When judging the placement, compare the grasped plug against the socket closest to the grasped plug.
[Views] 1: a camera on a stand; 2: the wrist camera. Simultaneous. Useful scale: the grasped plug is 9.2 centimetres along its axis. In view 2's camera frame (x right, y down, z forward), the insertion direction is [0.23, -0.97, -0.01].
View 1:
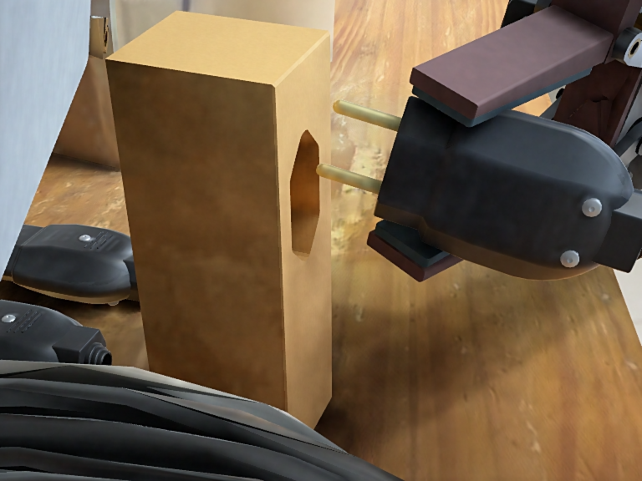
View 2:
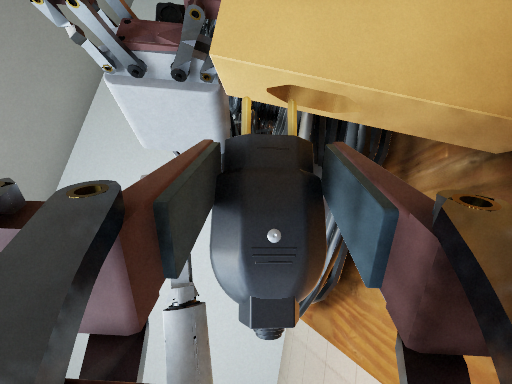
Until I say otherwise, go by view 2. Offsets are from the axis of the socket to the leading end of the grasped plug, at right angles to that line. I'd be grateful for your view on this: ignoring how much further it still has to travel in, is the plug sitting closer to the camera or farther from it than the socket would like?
closer

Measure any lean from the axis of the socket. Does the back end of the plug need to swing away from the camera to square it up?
Yes

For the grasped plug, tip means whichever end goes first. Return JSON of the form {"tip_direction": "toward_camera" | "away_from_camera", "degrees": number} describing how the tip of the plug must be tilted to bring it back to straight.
{"tip_direction": "toward_camera", "degrees": 8}

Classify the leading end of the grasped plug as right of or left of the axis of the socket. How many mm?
Left, 18.2 mm

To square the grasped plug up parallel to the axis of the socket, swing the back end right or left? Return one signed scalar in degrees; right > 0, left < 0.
-13
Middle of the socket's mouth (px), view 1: x=305, y=198
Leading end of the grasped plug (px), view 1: x=325, y=136
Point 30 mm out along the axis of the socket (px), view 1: x=409, y=218
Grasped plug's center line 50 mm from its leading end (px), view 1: x=504, y=192
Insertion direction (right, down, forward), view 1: [-0.93, -0.19, 0.31]
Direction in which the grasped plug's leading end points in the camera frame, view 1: [-0.95, -0.30, 0.07]
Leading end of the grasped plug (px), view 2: x=269, y=98
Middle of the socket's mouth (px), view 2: x=313, y=100
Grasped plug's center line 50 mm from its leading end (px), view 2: x=269, y=220
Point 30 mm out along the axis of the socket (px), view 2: x=297, y=169
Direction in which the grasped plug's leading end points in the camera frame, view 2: [0.01, -0.99, 0.13]
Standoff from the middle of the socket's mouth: 4.6 mm
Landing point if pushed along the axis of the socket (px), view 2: x=272, y=87
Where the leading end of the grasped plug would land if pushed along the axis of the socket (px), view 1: x=309, y=134
